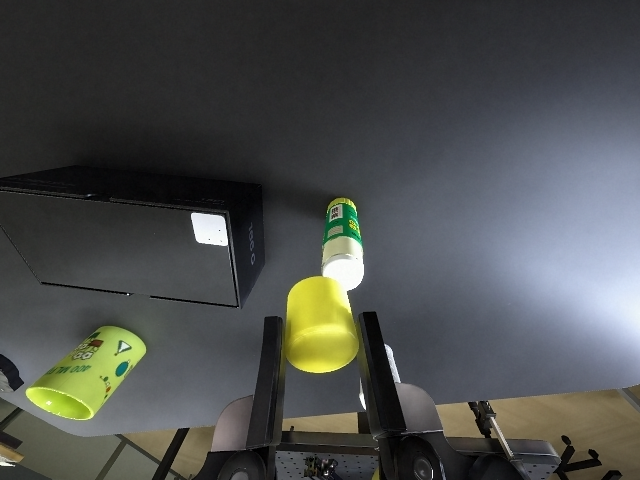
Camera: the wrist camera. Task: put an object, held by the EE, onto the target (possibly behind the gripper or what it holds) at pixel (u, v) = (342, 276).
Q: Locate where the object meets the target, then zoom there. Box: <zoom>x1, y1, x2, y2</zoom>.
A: <zoom>260, 220, 430, 390</zoom>
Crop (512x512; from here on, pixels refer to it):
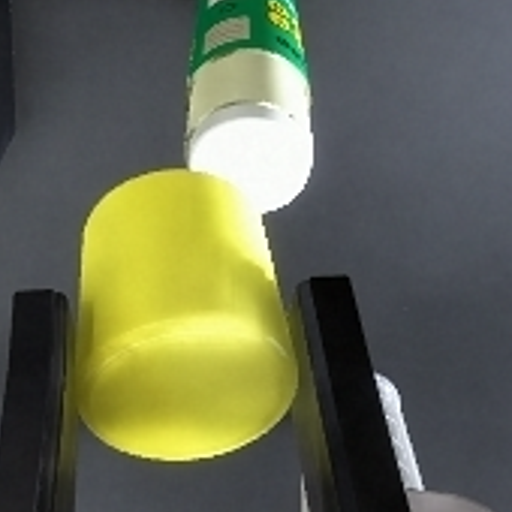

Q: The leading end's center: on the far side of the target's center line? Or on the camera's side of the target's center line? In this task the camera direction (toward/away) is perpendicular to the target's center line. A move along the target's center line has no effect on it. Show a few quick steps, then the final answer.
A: Leading end at (173, 239), target at (248, 169)
Gap along the axis ≈ 23.8 mm
Pushed straight on, it lands at (184, 156)
Its miss has a component of 9.1 px towards the camera
Scale that way ≈ 3.93 px/mm
Offset = 9.1 / 3.93 = 2.3 mm
Answer: Camera's side

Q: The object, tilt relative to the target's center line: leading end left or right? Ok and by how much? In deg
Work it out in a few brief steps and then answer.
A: Leading end at (173, 239)
20 mm back along its center line: (182, 339)
If it were straight, that would be at (161, 339)
The difference has a component of 21.5 px right
At about 6.88 px/mm, that's 21.5 / 6.88 = 3.1 mm
Its back end leans asin(3.1 / 20) = 9° that way, so its leading end points left
Answer: 9 deg left

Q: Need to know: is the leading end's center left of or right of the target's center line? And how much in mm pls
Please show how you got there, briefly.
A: Leading end at (173, 239), target at (248, 169)
Gap along the axis ≈ 23.8 mm
Pushed straight on, it lands at (184, 156)
Its miss has a component of 64.7 px left
Scale that way ≈ 4.91 px/mm
Offset = 64.7 / 4.91 = 13.2 mm
Answer: 13.2 mm left
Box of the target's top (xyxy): [187, 117, 310, 216]
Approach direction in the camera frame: [0.08, -0.48, 0.87]
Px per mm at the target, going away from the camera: 3.9
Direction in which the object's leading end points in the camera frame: [-0.07, -0.49, 0.87]
